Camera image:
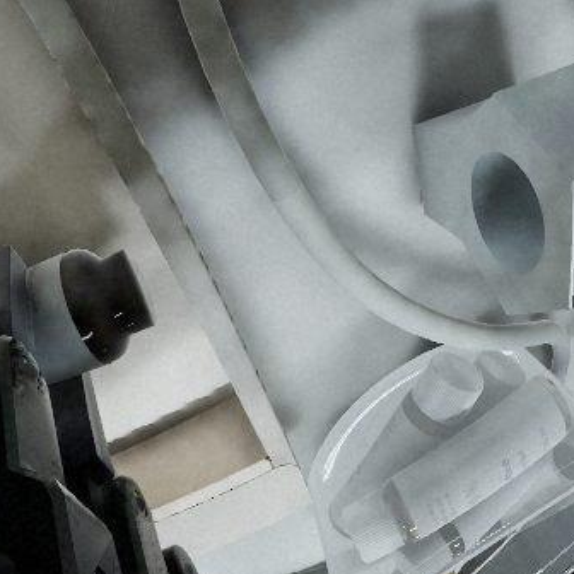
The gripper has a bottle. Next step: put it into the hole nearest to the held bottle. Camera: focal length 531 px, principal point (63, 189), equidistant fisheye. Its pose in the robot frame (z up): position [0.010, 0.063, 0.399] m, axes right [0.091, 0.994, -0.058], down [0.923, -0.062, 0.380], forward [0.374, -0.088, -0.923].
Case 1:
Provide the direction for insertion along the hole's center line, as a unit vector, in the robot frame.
[-0.26, 0.96, 0.00]

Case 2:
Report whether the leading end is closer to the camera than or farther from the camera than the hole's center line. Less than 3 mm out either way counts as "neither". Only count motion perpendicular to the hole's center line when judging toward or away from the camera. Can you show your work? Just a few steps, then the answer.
Leading end at (139, 287), hole at (505, 213)
Gap along the axis ≈ 76.0 mm
Pushed straight in, it lands at (479, 168)
Its miss has a component of 9.4 px farther from the camera
Scale that way ≈ 2.47 px/mm
Offset = 9.4 / 2.47 = 3.8 mm
Final answer: Farther

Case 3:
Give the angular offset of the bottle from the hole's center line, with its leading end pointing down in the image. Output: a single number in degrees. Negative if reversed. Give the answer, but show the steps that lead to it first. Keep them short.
Leading end at (139, 287)
20 mm back along its center line: (49, 322)
If it were straight, that would be at (43, 314)
The difference has a component of 9.6 px down in the image
At about 4.94 px/mm, that's 9.6 / 4.94 = 1.9 mm
Its rear end leans asin(1.9 / 20) = 5° that way, so its leading end points up in the image
Final answer: -5

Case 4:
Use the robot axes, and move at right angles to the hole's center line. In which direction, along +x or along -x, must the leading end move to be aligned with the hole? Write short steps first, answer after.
Move down in the image ≈ 10.7 mm, along [0.78, 0.21, 0.58]
Move farther from the camera ≈ -3.8 mm, along [0.56, 0.15, -0.81]
x: 10.7 × 0.78 + -3.8 × 0.56 = 6.2 mm
Final answer: +x

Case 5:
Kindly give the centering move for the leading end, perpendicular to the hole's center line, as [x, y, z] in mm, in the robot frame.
[6.3, 1.7, 9.3]

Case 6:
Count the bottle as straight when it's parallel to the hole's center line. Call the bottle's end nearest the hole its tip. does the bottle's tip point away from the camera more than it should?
no

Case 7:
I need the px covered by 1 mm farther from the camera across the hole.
2.5

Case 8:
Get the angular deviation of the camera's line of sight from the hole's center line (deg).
56 degrees

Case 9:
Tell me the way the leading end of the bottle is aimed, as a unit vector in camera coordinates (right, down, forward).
[0.87, -0.41, -0.26]
